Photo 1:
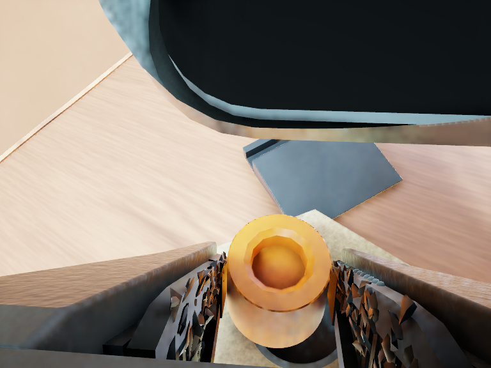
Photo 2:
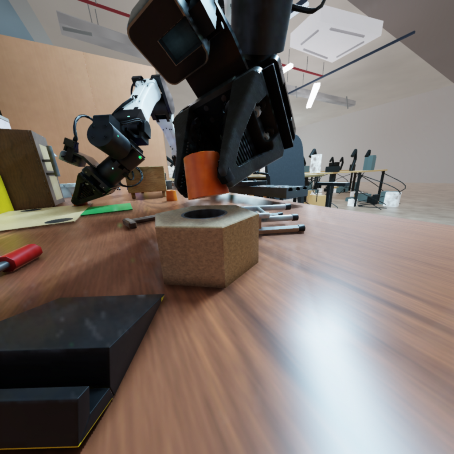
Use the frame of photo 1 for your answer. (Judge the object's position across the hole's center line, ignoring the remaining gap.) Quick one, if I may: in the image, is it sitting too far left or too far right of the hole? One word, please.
left

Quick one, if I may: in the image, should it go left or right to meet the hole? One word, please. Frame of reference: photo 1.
right

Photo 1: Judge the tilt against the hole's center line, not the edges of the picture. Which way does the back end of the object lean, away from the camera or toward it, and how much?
Toward the camera, 7 degrees.

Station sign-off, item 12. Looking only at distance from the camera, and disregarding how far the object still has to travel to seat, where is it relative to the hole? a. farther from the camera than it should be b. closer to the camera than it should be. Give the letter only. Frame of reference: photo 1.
a

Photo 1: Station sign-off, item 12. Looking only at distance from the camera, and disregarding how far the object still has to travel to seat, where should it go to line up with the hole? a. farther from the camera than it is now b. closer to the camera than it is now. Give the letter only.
b

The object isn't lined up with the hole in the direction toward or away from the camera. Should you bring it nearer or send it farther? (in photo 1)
Nearer

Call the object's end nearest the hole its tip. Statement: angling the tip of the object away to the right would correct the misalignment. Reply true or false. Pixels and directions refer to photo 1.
true
